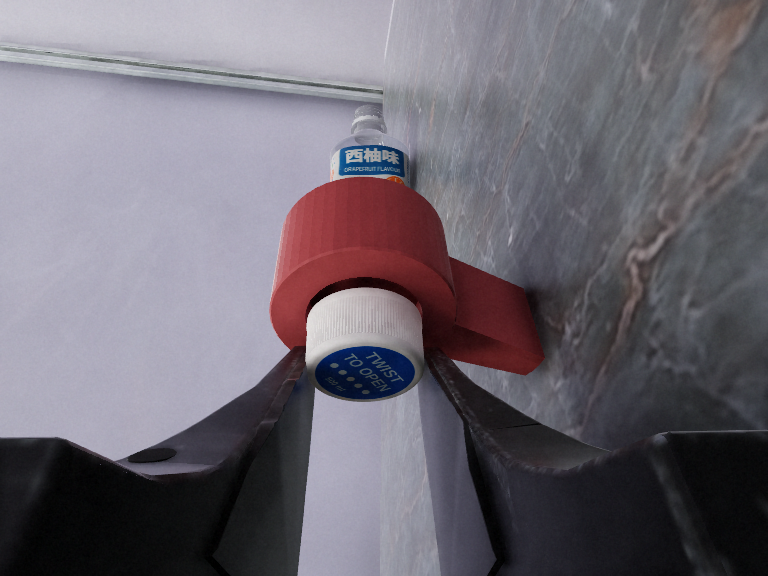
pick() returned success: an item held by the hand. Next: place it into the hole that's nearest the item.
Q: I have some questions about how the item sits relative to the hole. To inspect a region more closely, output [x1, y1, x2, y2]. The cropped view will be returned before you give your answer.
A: [240, 200, 430, 390]
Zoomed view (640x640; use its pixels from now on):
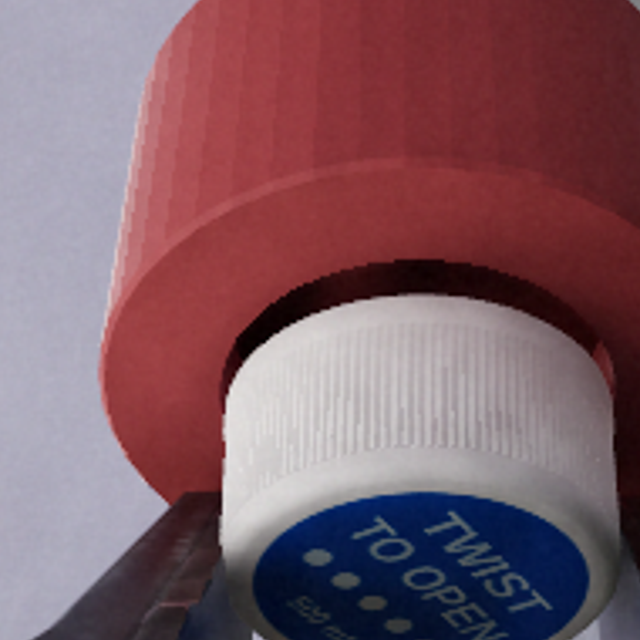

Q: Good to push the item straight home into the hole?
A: No. Swing the item's back end 4° closer to the camera, pivoting on its leading end. Then guide it straight in.
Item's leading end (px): (419, 419)
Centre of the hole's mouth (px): (418, 401)
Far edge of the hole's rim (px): (419, 522)
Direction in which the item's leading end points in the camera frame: [-0.03, -0.76, 0.65]
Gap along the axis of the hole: 2.0 mm
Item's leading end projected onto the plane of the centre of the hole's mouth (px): (419, 400)
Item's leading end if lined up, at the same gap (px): (418, 420)
